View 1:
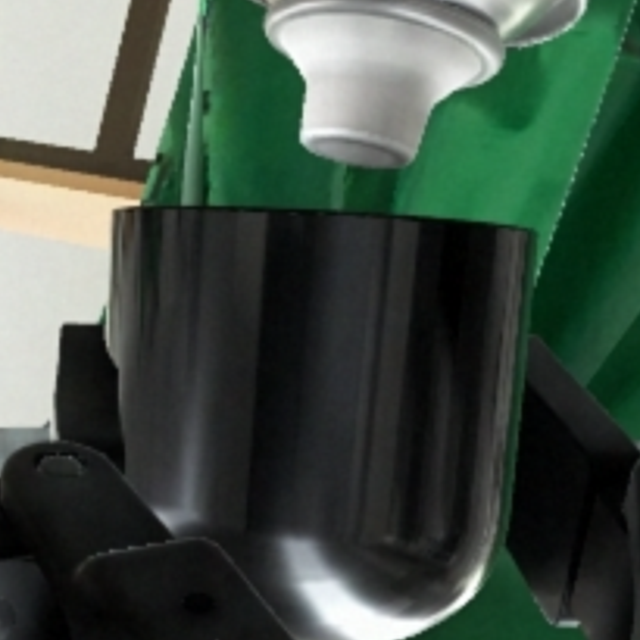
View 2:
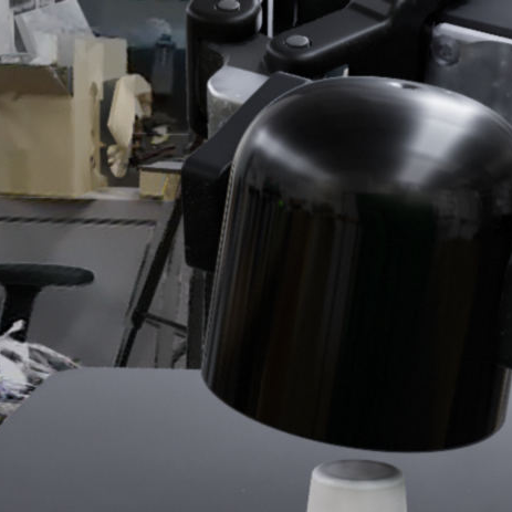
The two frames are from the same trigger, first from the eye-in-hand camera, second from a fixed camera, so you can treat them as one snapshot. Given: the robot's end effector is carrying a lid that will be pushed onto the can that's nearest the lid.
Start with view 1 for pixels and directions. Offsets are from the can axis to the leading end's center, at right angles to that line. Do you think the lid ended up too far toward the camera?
Yes

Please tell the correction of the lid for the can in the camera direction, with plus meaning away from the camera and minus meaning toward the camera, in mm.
+9.2 mm

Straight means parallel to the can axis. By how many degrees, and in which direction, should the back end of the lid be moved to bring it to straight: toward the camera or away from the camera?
7.7°, toward the camera

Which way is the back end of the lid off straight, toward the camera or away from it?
Away from the camera, by 7.7°.

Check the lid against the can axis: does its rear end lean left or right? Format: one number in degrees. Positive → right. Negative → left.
8.7

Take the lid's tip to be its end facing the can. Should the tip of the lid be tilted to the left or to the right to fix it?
The tip should be tilted to the right.

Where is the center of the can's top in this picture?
[355, 154]

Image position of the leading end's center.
[317, 222]

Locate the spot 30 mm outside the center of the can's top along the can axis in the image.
[306, 367]

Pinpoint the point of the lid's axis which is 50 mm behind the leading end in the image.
[289, 603]

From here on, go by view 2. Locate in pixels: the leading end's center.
[352, 388]

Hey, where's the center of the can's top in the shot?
[358, 469]

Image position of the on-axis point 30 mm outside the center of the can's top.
[363, 293]

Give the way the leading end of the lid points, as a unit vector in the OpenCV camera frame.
[-0.14, 0.94, 0.31]

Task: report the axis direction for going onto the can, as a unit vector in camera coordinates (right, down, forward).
[-0.02, 0.99, 0.16]

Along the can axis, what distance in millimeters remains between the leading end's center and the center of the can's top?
12.0 mm

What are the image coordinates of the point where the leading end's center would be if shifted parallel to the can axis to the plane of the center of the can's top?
[350, 454]

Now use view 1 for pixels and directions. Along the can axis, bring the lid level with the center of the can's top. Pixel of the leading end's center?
[338, 132]

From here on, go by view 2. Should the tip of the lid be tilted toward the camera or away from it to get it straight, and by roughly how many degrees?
Toward the camera, 8.9°
